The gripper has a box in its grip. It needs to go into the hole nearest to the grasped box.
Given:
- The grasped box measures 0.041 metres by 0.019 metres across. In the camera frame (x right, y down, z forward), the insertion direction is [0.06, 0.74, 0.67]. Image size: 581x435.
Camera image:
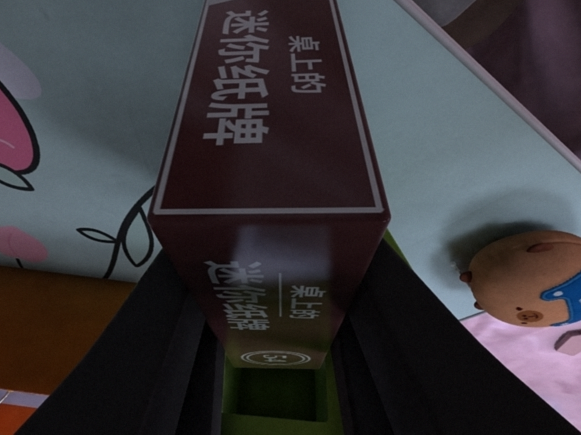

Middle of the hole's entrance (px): (276, 312)
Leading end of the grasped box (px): (275, 277)
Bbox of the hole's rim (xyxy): [215, 239, 328, 422]
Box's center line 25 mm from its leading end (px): (273, 227)
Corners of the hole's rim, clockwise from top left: (242, 239), (319, 242), (328, 422), (215, 412)
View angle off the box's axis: 22 degrees
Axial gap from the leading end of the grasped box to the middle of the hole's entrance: 7.8 mm
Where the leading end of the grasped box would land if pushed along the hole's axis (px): (276, 293)

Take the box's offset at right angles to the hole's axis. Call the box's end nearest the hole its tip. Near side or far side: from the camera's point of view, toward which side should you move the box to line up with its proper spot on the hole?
Near side

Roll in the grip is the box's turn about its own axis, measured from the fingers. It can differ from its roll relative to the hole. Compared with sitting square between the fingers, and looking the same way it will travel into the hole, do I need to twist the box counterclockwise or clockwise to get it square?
counterclockwise

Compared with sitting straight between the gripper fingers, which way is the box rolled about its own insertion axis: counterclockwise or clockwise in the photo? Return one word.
clockwise

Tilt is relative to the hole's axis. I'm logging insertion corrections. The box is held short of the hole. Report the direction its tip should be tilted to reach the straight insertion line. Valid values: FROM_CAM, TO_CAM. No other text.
TO_CAM

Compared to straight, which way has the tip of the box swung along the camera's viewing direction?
Away from the camera

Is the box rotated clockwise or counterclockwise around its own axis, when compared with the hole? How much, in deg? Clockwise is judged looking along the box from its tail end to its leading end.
3 degrees counterclockwise

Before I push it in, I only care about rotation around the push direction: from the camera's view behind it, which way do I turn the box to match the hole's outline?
Clockwise
